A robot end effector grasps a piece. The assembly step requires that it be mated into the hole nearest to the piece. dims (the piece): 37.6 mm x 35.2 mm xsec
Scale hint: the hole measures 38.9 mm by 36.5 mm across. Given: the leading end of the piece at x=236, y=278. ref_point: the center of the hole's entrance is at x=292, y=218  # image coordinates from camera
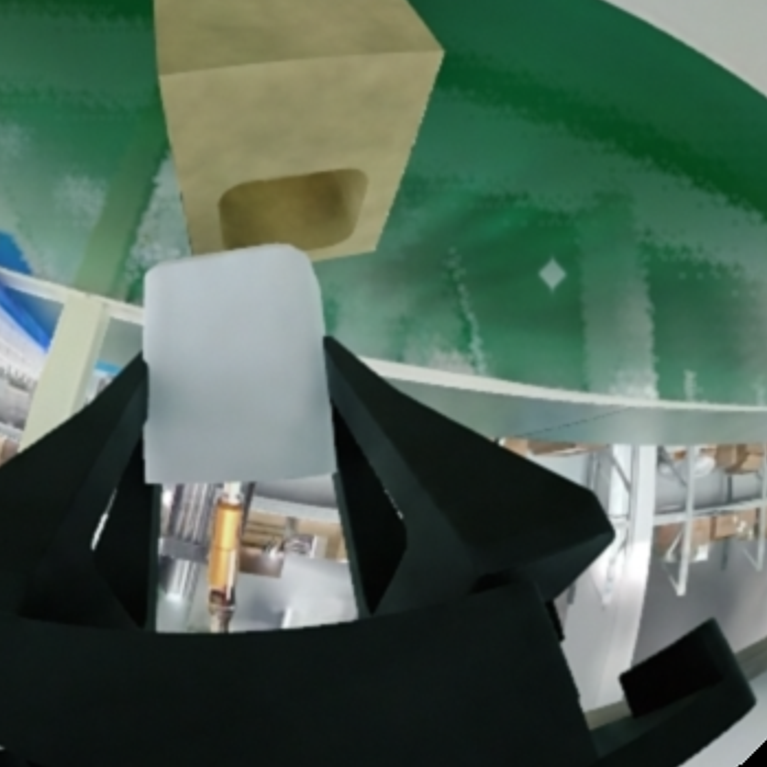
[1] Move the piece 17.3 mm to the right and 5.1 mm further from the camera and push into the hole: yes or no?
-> No. Swing the piece's rear end 8 degrees to the right and 5 degrees nearer to the camera, pivoting on its leading end. Twist it 15 degrees clockwise, as seen from its rear end. Then make that move, and push it straight in.

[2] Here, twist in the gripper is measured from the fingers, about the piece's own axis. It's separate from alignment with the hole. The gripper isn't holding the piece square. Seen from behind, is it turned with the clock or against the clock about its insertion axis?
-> It's turned against the clock.

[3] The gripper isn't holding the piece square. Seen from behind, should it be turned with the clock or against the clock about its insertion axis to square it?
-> It should be turned with the clock.

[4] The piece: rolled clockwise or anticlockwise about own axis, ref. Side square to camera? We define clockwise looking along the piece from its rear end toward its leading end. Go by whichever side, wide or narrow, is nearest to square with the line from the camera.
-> anticlockwise

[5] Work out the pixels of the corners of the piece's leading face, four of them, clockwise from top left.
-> x=136, y=262, x=300, y=235, x=320, y=289, x=190, y=308

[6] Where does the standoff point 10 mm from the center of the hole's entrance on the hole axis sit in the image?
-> x=301, y=250

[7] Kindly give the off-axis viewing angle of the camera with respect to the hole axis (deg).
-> 57

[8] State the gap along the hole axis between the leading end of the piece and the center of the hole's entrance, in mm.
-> 16.4

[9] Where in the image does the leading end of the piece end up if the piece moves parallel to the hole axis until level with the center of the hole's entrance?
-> x=226, y=222

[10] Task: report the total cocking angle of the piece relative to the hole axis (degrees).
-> 9
